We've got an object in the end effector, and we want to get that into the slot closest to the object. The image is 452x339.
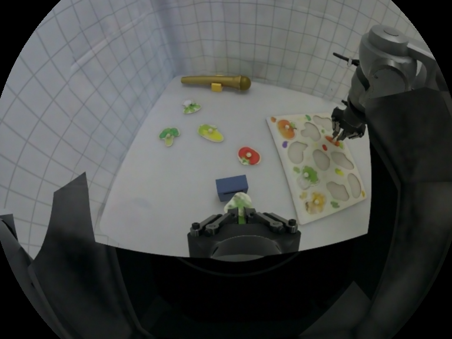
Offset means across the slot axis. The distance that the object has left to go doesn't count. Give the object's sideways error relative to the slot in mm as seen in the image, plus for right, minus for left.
+9.6 mm

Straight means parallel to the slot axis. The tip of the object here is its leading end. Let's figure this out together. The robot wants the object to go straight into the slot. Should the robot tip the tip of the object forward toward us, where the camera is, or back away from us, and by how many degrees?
Forward toward us, 21 degrees.

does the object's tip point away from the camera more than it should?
yes

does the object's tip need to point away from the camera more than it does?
no

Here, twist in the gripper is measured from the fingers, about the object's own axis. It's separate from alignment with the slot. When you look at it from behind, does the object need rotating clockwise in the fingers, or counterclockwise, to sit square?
clockwise

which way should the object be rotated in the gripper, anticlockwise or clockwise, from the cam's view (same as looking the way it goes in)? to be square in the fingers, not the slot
clockwise

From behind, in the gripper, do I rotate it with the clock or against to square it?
with

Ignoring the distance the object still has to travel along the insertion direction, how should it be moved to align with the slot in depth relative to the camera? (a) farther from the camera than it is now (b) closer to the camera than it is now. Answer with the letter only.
a

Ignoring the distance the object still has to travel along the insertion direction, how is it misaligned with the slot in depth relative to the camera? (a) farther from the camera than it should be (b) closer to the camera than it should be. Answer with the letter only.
b

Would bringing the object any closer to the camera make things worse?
Yes

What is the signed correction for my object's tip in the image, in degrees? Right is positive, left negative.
-4°

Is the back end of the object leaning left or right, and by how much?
Left, 4°

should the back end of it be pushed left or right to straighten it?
right
